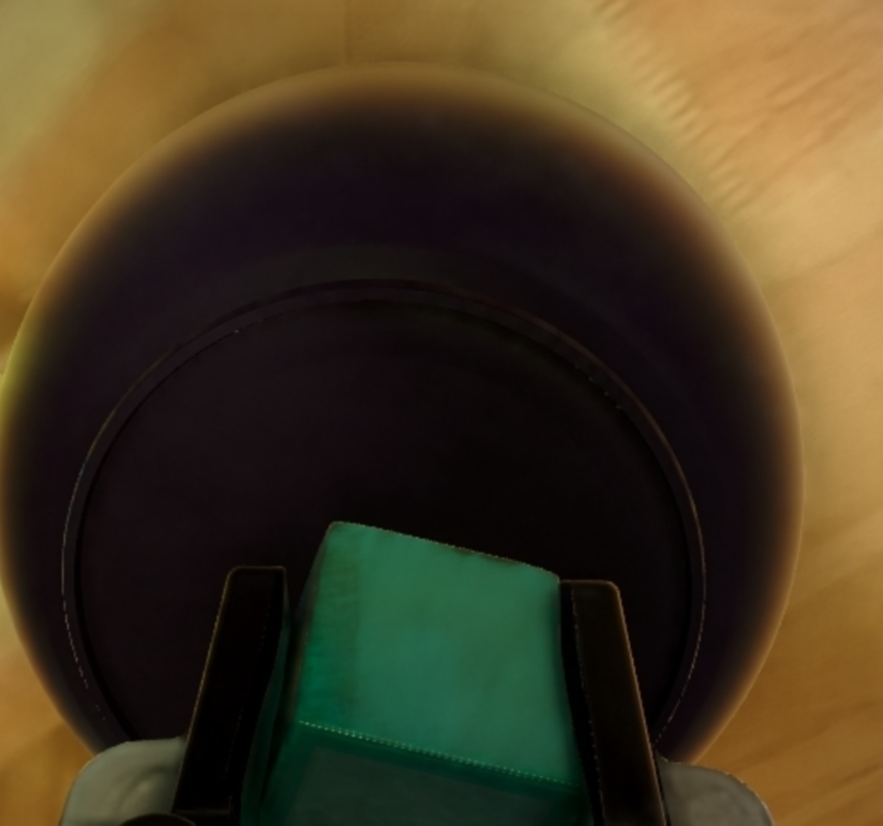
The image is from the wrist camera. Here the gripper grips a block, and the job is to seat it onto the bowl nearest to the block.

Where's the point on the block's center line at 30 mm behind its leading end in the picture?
(413, 794)
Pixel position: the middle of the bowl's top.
(378, 600)
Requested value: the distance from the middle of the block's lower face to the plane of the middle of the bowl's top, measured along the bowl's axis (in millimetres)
23.7 mm
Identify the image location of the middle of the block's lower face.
(421, 605)
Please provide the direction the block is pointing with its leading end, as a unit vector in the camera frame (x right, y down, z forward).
[0.06, -0.57, 0.82]
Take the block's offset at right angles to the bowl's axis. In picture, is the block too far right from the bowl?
Yes
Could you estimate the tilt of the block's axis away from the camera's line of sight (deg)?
45°
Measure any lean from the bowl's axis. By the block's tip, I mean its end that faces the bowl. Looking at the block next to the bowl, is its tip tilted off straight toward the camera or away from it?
Its tip is tilted off toward the camera.
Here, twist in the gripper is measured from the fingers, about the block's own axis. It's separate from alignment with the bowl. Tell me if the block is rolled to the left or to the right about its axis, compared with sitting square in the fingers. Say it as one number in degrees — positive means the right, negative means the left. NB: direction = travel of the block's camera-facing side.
16
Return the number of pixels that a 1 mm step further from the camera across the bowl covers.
5.6
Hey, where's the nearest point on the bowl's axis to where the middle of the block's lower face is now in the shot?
(368, 676)
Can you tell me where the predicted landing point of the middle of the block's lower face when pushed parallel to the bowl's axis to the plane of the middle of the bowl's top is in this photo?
(424, 537)
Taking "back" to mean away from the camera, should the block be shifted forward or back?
back
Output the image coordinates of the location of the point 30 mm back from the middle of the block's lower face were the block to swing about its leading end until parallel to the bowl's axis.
(414, 729)
